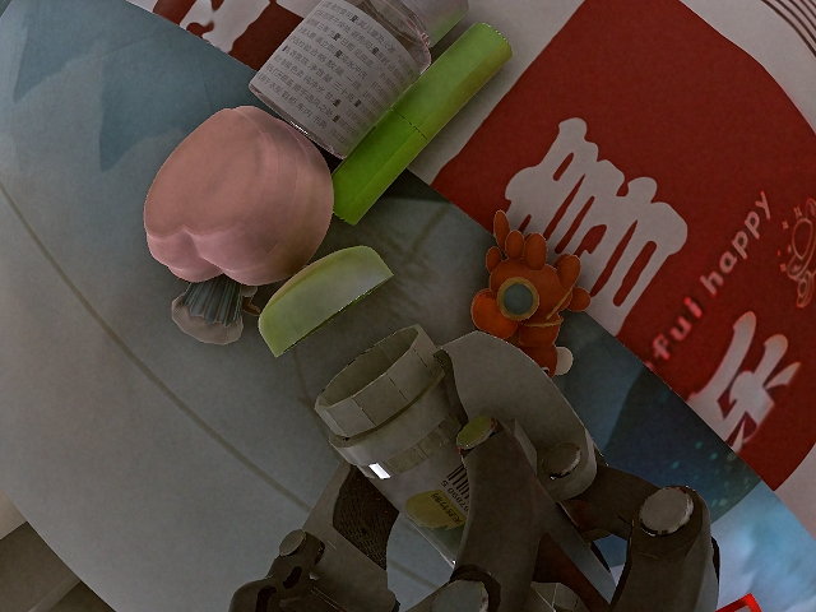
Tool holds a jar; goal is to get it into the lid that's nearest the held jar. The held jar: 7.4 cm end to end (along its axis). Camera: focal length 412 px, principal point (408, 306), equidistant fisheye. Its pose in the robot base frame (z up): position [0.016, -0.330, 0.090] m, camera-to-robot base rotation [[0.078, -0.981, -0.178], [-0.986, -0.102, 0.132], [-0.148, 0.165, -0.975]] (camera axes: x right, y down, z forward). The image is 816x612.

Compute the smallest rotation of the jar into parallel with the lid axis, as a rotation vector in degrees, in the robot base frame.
[-4, 5, 0]
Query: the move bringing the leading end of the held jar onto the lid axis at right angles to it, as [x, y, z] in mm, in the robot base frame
[-2.5, 3.1, -11.5]
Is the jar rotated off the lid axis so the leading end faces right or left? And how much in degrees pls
left, 2°
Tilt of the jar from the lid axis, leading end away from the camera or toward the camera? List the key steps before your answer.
Leading end at (367, 365)
50 mm back along its center line: (464, 486)
If it were straight, that would be at (465, 496)
The difference has a component of 8.0 px away from the camera
At about 1.52 px/mm, that's 8.0 / 1.52 = 5.3 mm
Its tail end leans asin(5.3 / 50) = 6° that way, so its leading end points toward the camera
=> toward
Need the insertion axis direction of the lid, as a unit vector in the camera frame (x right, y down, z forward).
[-0.57, -0.82, -0.06]
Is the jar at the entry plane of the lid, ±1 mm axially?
no
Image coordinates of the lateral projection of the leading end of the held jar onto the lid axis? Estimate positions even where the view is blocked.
(366, 360)
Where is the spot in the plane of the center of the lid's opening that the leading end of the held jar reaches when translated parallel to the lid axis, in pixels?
(332, 316)
